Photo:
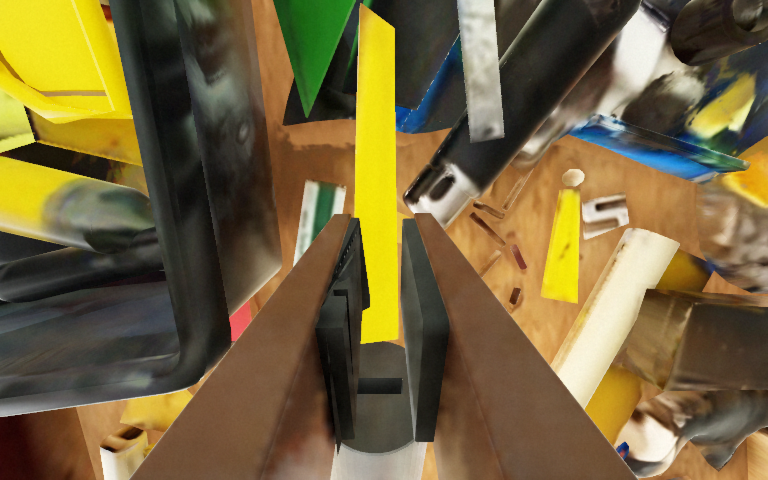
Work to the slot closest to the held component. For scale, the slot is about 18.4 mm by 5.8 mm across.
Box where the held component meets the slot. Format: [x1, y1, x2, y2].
[240, 170, 530, 460]
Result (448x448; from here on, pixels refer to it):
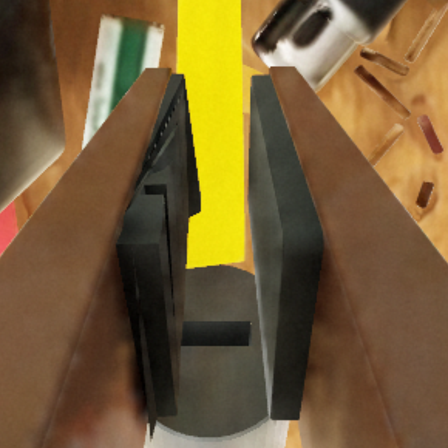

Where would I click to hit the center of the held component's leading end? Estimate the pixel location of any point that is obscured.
(209, 261)

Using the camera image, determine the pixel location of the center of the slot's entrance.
(210, 333)

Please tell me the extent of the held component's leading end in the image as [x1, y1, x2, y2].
[173, 252, 244, 270]

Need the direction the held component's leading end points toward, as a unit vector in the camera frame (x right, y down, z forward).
[-0.02, 0.90, 0.43]

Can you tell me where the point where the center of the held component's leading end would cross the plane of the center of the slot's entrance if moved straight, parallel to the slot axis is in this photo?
(209, 315)

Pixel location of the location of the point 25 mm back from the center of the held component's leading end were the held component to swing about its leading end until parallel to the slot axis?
(209, 164)

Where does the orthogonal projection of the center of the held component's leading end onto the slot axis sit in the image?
(211, 277)

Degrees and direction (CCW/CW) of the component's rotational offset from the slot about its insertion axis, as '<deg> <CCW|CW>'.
10 CCW

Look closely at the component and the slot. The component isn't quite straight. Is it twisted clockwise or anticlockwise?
anticlockwise

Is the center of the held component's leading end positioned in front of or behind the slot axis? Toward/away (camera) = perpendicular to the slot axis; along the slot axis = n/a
Behind

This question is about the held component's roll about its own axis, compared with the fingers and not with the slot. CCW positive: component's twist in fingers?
+10°

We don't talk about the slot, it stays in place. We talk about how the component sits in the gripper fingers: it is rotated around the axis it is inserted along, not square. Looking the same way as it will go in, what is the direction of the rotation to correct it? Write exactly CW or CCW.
CW
